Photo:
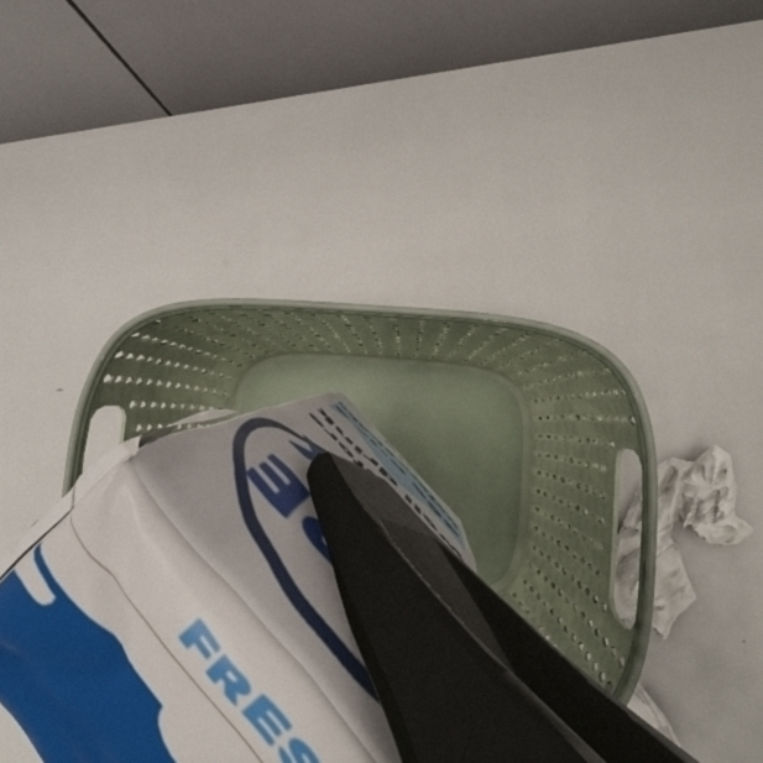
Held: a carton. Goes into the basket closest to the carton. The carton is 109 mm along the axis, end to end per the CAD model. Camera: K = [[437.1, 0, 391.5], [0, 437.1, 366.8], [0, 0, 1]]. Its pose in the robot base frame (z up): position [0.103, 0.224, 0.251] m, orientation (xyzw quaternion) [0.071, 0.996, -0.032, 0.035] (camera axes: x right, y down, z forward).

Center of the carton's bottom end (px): (365, 489)
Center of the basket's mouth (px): (345, 517)
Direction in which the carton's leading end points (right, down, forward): [0.10, -0.01, 0.99]
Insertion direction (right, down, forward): [0.07, 0.06, 1.00]
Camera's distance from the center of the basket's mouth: 16.6 cm
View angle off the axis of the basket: 18°
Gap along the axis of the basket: 2.5 mm
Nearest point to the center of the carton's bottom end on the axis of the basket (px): (343, 519)
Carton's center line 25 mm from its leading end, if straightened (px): (353, 507)
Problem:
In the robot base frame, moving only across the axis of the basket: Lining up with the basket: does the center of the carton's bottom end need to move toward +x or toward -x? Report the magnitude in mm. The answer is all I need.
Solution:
+x, 8.9 mm
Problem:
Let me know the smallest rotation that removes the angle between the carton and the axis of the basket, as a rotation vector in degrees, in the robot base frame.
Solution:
[4, -2, 0]
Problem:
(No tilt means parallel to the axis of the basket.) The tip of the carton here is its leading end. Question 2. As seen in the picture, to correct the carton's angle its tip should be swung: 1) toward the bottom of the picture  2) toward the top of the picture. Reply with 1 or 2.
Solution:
1
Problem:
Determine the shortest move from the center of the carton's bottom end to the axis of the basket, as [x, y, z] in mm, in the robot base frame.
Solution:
[8.9, 9.4, 0.0]
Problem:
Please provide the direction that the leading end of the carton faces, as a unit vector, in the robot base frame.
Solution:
[-0.03, -0.06, -1.00]
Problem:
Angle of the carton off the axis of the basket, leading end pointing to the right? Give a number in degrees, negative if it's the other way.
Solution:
1
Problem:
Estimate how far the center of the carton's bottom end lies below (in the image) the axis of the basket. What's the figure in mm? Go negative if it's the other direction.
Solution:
-10.6
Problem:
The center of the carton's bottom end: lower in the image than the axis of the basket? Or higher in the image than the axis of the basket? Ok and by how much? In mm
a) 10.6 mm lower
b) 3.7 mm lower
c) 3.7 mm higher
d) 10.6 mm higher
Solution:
d
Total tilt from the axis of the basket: 4°
